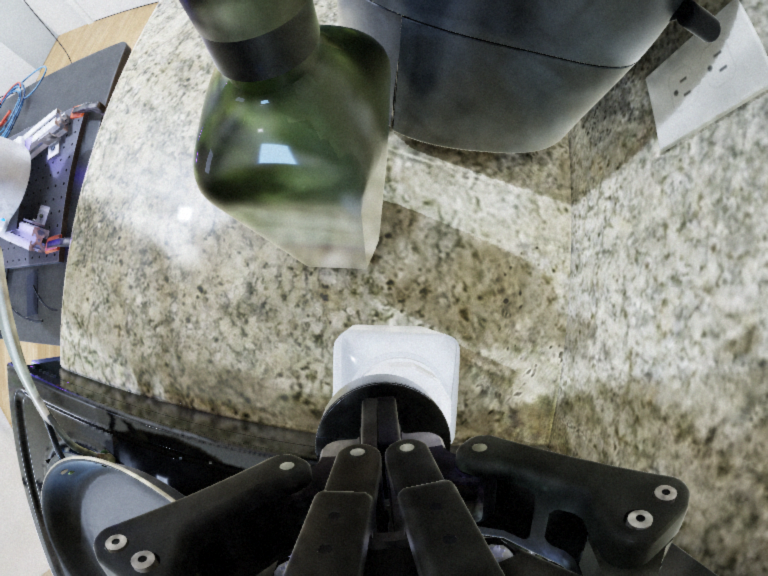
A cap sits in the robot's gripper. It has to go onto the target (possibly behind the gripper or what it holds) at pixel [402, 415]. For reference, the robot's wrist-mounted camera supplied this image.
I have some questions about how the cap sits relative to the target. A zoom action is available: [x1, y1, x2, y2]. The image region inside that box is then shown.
[240, 280, 520, 560]
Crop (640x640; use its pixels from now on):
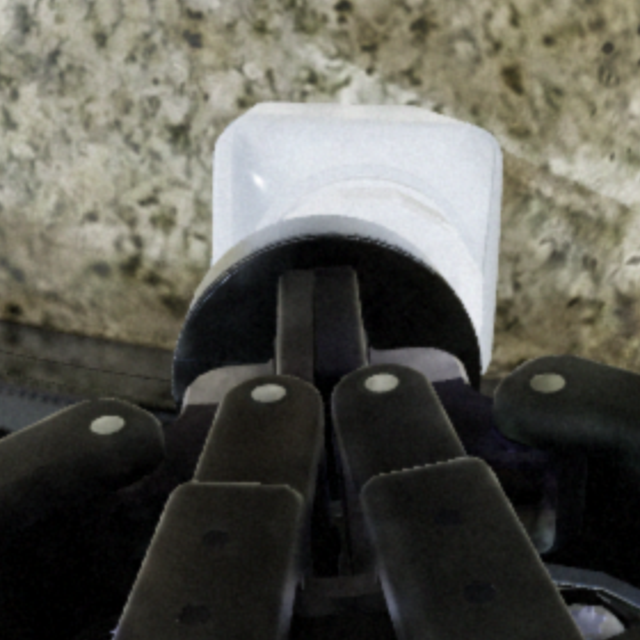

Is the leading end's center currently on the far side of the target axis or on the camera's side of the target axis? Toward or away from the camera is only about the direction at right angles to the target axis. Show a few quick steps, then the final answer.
Leading end at (323, 347), target at (370, 309)
Gap along the axis ≈ 10.0 mm
Pushed straight on, it lands at (321, 331)
Its miss has a component of 12.7 px away from the camera
Scale that way ≈ 4.42 px/mm
Offset = 12.7 / 4.42 = 2.9 mm
Final answer: Far side

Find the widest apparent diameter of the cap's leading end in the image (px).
275

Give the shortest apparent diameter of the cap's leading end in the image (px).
252

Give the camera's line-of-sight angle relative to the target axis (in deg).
18

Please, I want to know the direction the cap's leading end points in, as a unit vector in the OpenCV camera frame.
[-0.06, 0.06, 1.00]
